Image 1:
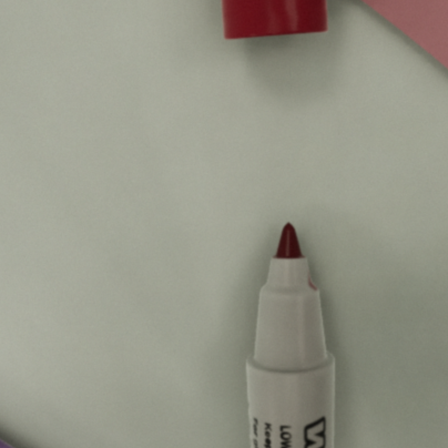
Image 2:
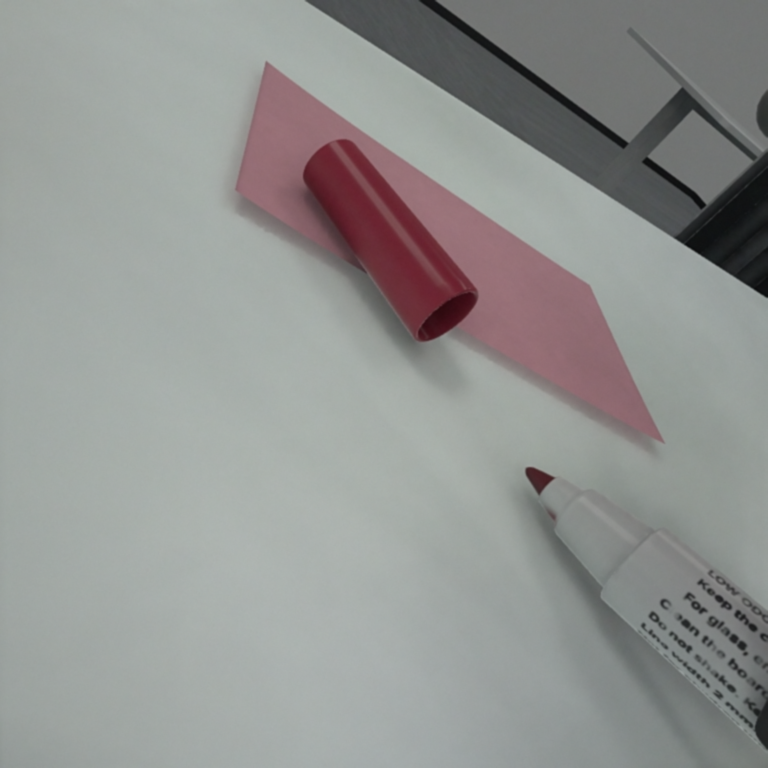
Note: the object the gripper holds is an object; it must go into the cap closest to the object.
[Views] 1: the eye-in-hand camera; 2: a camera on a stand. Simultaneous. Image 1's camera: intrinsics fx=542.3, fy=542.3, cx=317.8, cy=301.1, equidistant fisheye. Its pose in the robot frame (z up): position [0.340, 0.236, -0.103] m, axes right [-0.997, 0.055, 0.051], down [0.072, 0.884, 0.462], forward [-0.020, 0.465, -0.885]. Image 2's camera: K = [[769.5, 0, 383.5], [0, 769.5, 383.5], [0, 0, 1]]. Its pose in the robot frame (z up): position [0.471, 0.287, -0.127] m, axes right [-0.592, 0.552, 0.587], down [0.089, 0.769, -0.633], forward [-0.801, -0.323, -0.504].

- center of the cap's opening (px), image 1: (276, 35)
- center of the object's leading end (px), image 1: (288, 221)
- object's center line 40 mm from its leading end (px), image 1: (291, 430)
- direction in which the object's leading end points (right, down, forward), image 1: [0.00, -0.97, -0.22]
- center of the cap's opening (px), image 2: (447, 316)
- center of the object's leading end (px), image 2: (525, 467)
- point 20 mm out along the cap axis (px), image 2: (508, 396)
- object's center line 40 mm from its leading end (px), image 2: (707, 627)
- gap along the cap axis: 32.2 mm
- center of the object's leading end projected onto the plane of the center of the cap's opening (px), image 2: (427, 337)
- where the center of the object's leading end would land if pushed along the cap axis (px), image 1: (274, 35)

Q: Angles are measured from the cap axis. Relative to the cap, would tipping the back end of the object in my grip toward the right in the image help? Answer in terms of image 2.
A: No

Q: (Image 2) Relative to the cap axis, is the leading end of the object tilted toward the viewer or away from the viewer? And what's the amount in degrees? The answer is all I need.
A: away, 10°

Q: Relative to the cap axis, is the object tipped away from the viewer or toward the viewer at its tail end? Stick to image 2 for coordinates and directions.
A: toward

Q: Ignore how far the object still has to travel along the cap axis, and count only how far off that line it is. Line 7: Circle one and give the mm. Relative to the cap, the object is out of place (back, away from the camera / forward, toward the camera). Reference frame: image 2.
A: Back, away from the camera, 2.3 mm

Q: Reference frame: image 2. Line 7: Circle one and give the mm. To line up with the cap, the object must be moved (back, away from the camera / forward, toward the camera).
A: Forward, toward the camera, 2.3 mm

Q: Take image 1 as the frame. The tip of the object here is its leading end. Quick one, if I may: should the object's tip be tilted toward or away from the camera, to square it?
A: Toward
